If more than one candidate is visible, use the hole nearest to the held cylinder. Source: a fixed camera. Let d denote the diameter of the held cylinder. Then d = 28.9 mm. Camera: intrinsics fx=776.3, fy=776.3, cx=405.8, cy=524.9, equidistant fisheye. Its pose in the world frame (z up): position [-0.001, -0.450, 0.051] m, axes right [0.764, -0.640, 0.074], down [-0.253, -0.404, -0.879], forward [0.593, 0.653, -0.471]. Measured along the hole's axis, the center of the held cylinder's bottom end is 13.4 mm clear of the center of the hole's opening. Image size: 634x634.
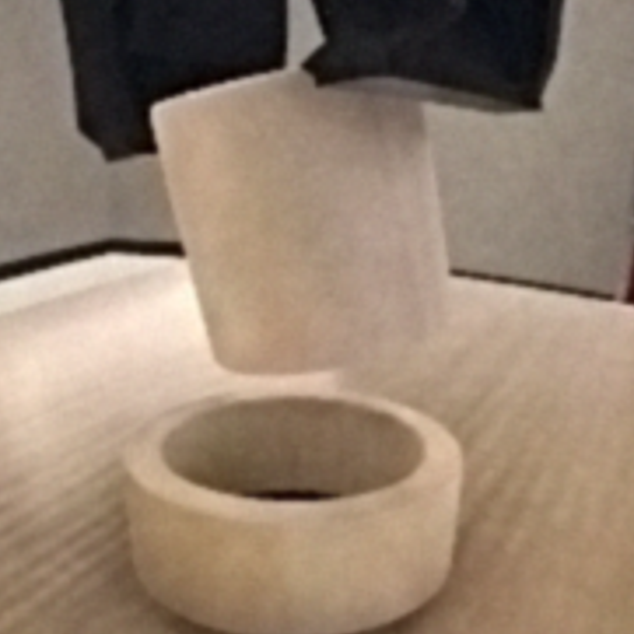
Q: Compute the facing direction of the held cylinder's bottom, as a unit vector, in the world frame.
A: [0.24, -0.08, -0.97]
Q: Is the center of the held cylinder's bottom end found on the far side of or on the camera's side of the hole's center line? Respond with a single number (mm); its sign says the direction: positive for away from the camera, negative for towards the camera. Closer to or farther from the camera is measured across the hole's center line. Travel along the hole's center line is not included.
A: 2.9
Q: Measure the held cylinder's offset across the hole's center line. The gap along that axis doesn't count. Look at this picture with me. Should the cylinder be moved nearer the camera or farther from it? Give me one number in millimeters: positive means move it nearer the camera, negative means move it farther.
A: +2.9 mm
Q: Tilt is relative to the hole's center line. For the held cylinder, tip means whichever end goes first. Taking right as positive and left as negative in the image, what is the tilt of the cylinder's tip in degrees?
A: 14°
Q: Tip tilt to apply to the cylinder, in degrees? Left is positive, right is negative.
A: +14°
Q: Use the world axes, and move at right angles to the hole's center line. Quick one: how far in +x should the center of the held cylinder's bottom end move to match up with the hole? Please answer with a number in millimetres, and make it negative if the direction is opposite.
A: -5.2
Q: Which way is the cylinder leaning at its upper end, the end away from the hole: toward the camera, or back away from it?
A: Toward the camera
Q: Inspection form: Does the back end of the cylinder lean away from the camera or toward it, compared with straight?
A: The back end leans 4° toward the camera.
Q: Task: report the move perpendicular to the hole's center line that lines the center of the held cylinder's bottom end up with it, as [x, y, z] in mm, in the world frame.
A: [-5.2, 0.0, 0.0]
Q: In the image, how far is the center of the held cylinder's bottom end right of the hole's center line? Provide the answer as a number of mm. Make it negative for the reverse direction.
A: 4.3
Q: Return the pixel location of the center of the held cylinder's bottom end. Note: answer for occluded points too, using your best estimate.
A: (332, 326)
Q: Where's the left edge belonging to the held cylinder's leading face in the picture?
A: (214, 351)
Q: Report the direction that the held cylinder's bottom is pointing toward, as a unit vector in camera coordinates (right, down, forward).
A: [0.16, 0.82, 0.55]
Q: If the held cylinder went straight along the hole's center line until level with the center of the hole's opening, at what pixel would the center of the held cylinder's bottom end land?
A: (328, 431)
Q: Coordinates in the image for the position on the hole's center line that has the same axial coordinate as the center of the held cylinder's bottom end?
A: (295, 331)
